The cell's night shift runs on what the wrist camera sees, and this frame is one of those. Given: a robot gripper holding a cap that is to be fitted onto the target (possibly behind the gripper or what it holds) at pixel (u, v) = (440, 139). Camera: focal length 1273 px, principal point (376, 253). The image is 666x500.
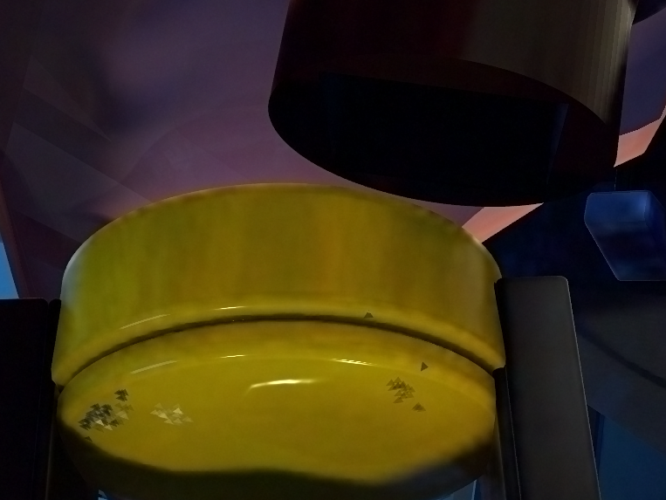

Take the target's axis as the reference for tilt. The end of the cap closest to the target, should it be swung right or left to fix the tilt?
It should be swung right.
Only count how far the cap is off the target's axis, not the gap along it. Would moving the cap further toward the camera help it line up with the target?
Yes
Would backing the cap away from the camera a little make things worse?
Yes
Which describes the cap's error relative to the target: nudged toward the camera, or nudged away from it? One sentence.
It's nudged away from the camera.
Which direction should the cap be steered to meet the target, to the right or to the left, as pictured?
It should be steered to the right.
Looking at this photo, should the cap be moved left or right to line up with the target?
It should be moved right.
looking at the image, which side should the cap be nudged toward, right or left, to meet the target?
right
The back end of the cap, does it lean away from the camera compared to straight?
No
